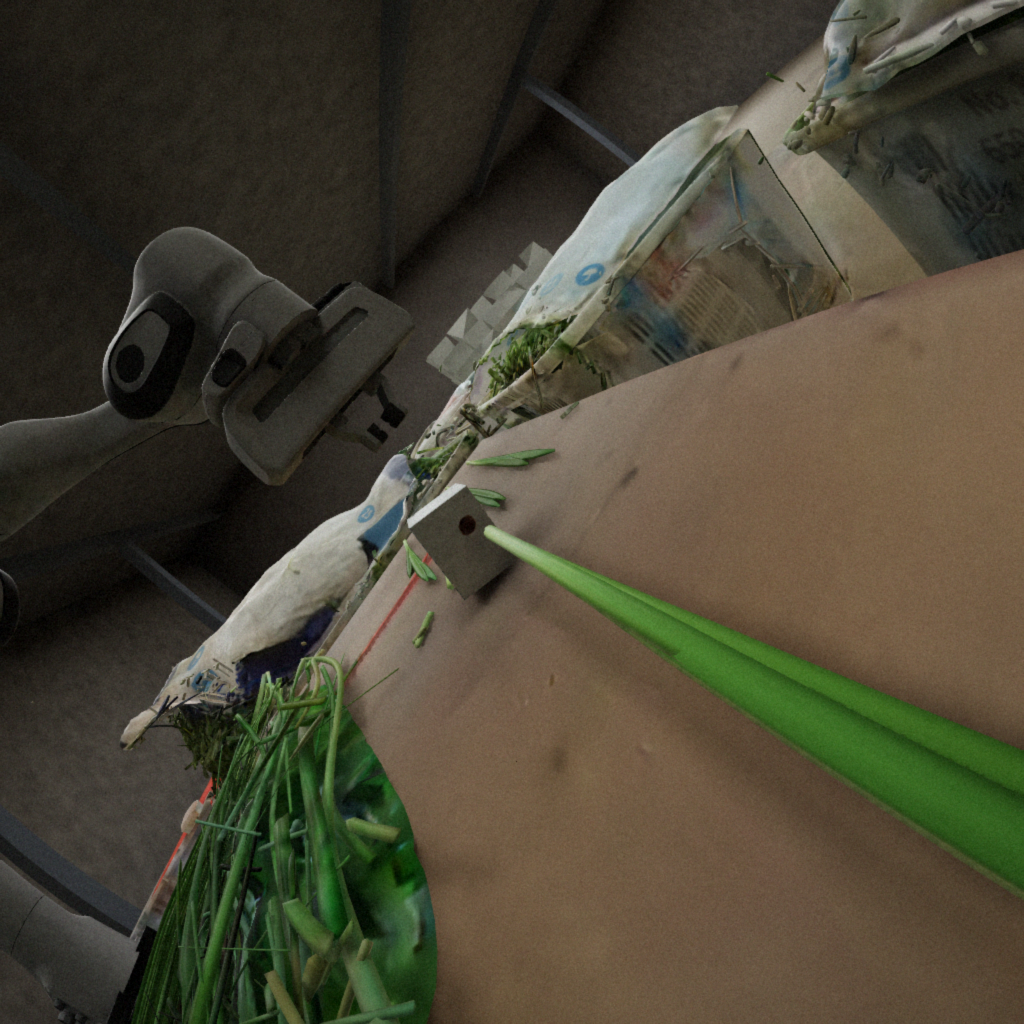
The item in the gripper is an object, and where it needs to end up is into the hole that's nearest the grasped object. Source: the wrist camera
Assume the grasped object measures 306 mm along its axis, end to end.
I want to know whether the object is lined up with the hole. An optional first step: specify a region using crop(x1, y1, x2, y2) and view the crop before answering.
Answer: crop(430, 480, 530, 580)
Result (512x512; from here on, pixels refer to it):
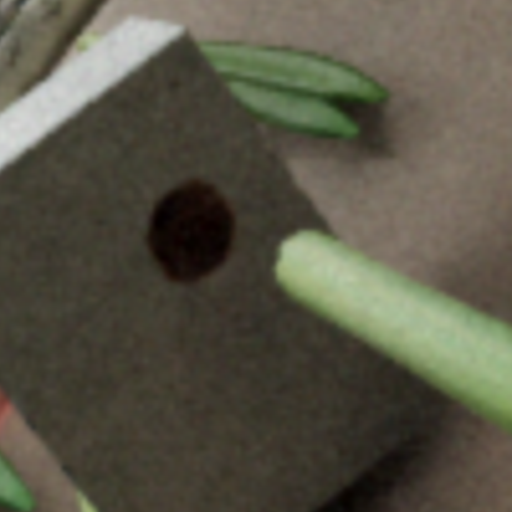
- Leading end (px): (302, 263)
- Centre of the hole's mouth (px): (191, 232)
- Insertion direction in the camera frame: [-0.22, -0.08, 0.97]
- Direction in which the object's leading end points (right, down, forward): [-0.24, -0.08, 0.97]
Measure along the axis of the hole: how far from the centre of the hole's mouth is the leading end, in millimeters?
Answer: Can't tell exactly from nearly end-on: roughly 0 to 18 mm. A look from the side would help.
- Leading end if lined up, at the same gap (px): (219, 252)
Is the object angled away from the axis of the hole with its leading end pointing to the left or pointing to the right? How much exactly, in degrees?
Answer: 1° left
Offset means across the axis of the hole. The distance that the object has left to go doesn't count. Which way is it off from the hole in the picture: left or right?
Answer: Right
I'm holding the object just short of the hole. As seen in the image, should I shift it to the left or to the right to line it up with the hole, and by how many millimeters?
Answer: To the left, 5.6 mm
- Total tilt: 1°
